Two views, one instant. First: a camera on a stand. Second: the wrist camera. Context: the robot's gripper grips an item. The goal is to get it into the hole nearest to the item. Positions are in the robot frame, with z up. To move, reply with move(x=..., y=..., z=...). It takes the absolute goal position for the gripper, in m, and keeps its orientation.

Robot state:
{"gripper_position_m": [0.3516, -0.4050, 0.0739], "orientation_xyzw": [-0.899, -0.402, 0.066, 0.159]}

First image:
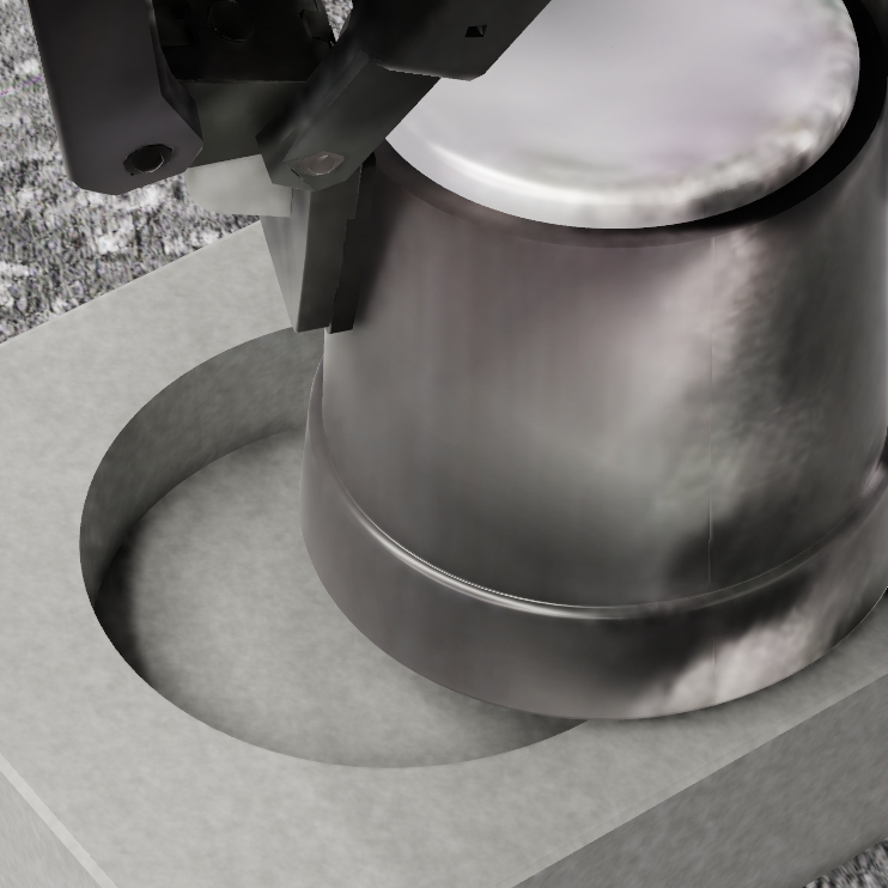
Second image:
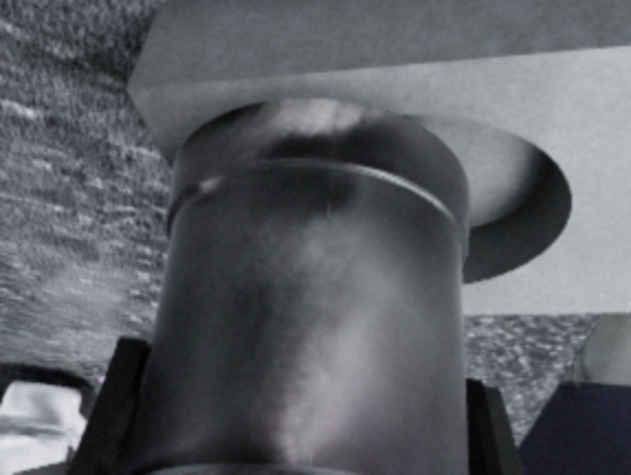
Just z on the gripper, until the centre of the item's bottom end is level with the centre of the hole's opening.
move(x=0.3516, y=-0.4050, z=0.0736)
